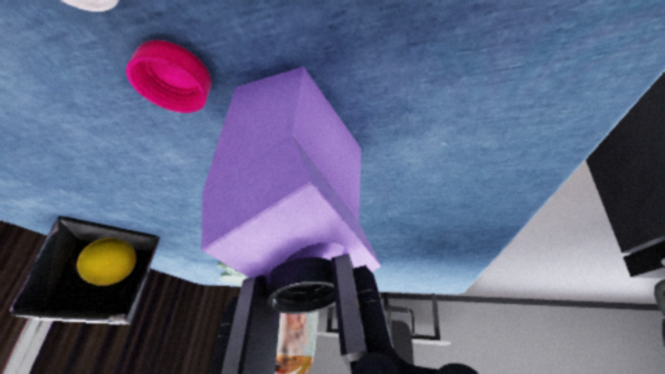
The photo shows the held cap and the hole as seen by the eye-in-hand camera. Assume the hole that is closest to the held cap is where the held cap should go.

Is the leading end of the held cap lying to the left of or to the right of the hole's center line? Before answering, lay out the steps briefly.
Leading end at (304, 273), hole at (315, 266)
Gap along the axis ≈ 3.3 mm
Pushed straight in, it lands at (302, 267)
Its miss has a component of 13.2 px to the left
Scale that way ≈ 2.45 px/mm
Offset = 13.2 / 2.45 = 5.4 mm
=> left
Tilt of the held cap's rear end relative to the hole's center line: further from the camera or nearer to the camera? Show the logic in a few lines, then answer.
If it were straight, the held cap would be seen about 58° from end-on
It's seen about 63° from end-on
Its rear end leans 63 - 58 = 5° further from the camera, so its leading end points nearer to the camera
=> further
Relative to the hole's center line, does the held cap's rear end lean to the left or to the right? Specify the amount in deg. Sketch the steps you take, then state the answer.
Leading end at (304, 273)
10 mm back along its center line: (306, 298)
If it were straight, that would be at (310, 296)
The difference has a component of 4.7 px to the left
At about 2.7 px/mm, that's 4.7 / 2.7 = 1.7 mm
Its rear end leans asin(1.7 / 10) = 10° that way, so its leading end points to the right
=> 10° left
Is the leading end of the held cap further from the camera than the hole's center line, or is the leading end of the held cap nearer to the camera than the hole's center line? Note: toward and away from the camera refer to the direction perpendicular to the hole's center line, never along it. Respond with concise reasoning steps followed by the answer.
Leading end at (304, 273), hole at (315, 266)
Gap along the axis ≈ 3.3 mm
Pushed straight in, it lands at (302, 267)
Its miss has a component of 3.8 px nearer to the camera
Scale that way ≈ 1.37 px/mm
Offset = 3.8 / 1.37 = 2.8 mm
=> nearer
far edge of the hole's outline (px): (320, 284)
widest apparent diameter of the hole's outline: 72 px
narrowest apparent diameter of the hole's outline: 40 px
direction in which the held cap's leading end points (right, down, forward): [-0.14, -0.73, 0.67]
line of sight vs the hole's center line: 57°
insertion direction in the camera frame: [-0.30, -0.63, 0.72]
